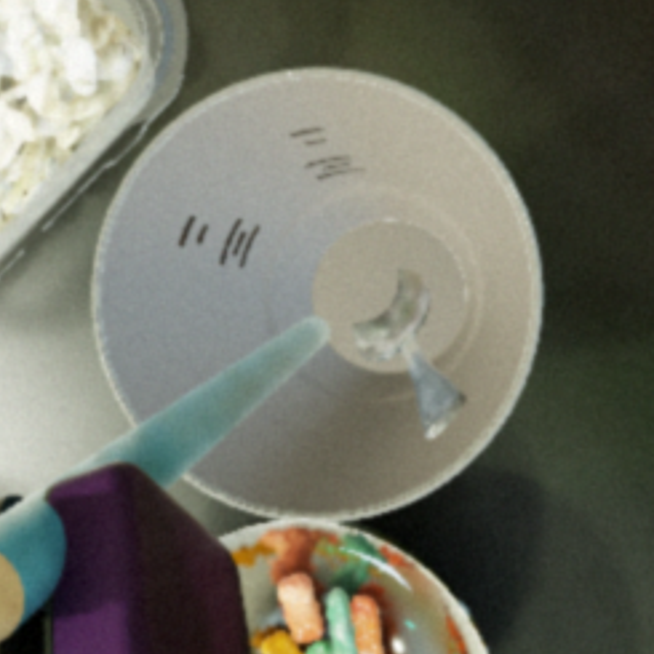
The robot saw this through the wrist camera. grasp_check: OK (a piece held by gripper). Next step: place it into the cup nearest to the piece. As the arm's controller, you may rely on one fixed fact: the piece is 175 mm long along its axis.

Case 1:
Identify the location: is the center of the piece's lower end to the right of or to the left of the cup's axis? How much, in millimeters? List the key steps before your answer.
Leading end at (314, 331), cup at (301, 298)
Gap along the axis ≈ 3.4 mm
Pushed straight in, it lands at (317, 331)
Its miss has a component of 15.5 px to the right
Scale that way ≈ 4.59 px/mm
Offset = 15.5 / 4.59 = 3.4 mm
Answer: 3.4 mm right
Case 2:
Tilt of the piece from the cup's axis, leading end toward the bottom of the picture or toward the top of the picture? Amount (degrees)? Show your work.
Leading end at (314, 331)
50 mm back along its center line: (273, 363)
If it were straight, that would be at (261, 344)
The difference has a component of 19.3 px toward the bottom of the picture
At about 5.97 px/mm, that's 19.3 / 5.97 = 3.2 mm
Its back end leans asin(3.2 / 50) = 4° that way, so its leading end points toward the top of the picture
Answer: 4 degrees up
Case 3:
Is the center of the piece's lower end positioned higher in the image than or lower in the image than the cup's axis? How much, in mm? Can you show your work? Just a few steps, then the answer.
Leading end at (314, 331), cup at (301, 298)
Gap along the axis ≈ 3.4 mm
Pushed straight in, it lands at (317, 331)
Its miss has a component of 32.4 px toward the bottom of the picture
Scale that way ≈ 4.62 px/mm
Offset = 32.4 / 4.62 = 7.0 mm
Answer: 7.0 mm lower
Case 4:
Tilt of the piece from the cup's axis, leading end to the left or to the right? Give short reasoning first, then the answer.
Leading end at (314, 331)
50 mm back along its center line: (273, 363)
If it were straight, that would be at (261, 344)
The difference has a component of 11.4 px to the right
At about 5.87 px/mm, that's 11.4 / 5.87 = 1.9 mm
Its back end leans asin(1.9 / 50) = 2° that way, so its leading end points to the left
Answer: left
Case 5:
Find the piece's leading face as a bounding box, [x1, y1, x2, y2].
[298, 315, 330, 347]
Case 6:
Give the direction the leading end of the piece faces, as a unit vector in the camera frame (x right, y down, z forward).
[0.27, -0.13, 0.95]
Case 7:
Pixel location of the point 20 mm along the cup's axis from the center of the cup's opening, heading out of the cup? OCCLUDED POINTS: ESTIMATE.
(282, 299)
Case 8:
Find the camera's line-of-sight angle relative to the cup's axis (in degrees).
11
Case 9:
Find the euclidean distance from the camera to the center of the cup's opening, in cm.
22.7 cm
